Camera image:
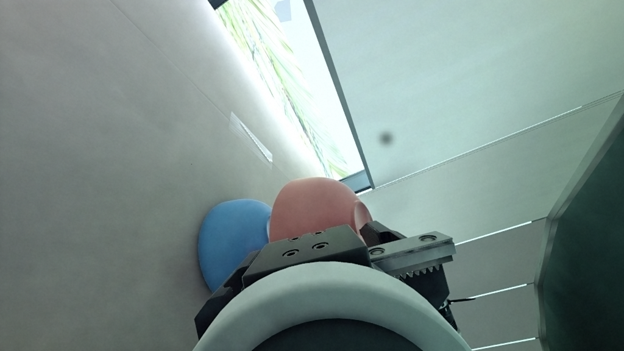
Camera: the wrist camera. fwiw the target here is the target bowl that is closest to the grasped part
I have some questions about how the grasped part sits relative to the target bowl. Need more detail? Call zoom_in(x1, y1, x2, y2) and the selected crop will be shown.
zoom_in(170, 111, 410, 351)
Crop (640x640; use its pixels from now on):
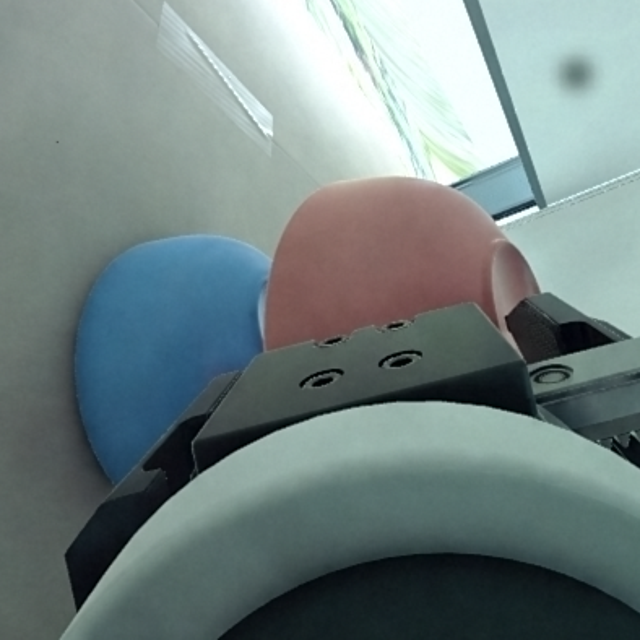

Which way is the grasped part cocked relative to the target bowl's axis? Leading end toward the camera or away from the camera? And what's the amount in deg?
away, 16 deg
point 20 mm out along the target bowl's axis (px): (325, 315)
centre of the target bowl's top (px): (289, 328)
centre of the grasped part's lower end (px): (386, 339)

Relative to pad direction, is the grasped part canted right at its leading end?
no

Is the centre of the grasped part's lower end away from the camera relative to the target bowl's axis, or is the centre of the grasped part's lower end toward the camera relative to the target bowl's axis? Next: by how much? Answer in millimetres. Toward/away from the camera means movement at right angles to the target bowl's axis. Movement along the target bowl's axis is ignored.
toward, 25.1 mm

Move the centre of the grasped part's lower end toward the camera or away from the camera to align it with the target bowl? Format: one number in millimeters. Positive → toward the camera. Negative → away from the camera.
-25.1
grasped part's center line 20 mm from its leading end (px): (429, 331)
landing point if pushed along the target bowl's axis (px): (274, 379)
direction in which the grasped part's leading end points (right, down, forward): [-0.81, 0.31, 0.50]
